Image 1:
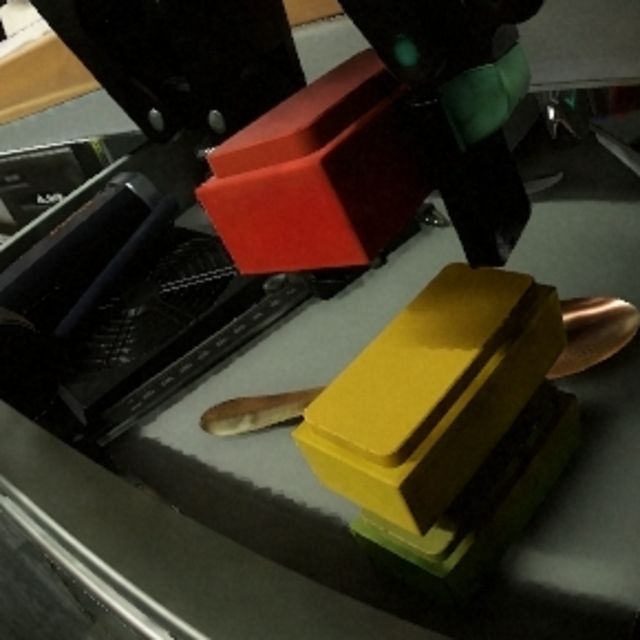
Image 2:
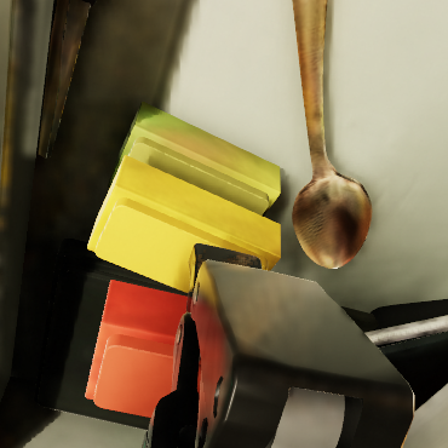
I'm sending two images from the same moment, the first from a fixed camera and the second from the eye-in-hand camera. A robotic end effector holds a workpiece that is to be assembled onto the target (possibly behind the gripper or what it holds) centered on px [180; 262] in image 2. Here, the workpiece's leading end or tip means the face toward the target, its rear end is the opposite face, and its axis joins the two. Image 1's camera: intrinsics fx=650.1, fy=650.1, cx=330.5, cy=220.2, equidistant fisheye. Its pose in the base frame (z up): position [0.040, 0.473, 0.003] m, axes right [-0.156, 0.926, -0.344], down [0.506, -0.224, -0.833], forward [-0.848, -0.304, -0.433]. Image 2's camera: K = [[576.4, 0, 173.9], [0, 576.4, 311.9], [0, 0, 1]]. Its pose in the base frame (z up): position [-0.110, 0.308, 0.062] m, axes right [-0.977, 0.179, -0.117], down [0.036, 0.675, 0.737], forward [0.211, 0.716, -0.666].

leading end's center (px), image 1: [386, 183]
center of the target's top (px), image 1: [425, 344]
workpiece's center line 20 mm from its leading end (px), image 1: [345, 96]
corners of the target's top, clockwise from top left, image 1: [449, 258], [541, 275], [388, 460], [295, 415]
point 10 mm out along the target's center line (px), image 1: [412, 309]
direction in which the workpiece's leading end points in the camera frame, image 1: [0.42, 0.85, 0.32]
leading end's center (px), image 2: [201, 339]
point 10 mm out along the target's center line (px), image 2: [177, 282]
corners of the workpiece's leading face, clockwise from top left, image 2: [110, 278], [317, 324], [279, 391], [94, 353]
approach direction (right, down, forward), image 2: [0.12, -0.74, 0.67]
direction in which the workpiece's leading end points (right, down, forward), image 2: [0.05, -0.66, 0.75]
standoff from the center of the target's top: 35.2 mm
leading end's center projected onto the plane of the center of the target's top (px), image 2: [210, 263]
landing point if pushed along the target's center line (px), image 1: [431, 313]
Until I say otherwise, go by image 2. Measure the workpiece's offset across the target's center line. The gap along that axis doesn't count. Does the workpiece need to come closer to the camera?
No.
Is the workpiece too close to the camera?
Yes.
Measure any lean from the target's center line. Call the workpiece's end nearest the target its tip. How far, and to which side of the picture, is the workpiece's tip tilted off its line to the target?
3.4° to the left
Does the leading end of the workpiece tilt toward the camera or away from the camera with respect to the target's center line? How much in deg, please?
away, 7.0 degrees
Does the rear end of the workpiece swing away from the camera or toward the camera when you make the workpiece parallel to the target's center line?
away
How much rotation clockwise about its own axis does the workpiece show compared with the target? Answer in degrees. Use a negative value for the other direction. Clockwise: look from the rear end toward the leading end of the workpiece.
-10.7
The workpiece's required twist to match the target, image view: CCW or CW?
CW
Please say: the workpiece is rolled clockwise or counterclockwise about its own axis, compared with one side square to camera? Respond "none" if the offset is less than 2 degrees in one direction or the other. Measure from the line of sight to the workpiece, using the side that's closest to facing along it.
clockwise
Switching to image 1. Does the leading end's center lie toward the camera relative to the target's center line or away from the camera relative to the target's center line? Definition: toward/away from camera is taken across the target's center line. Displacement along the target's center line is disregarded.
away
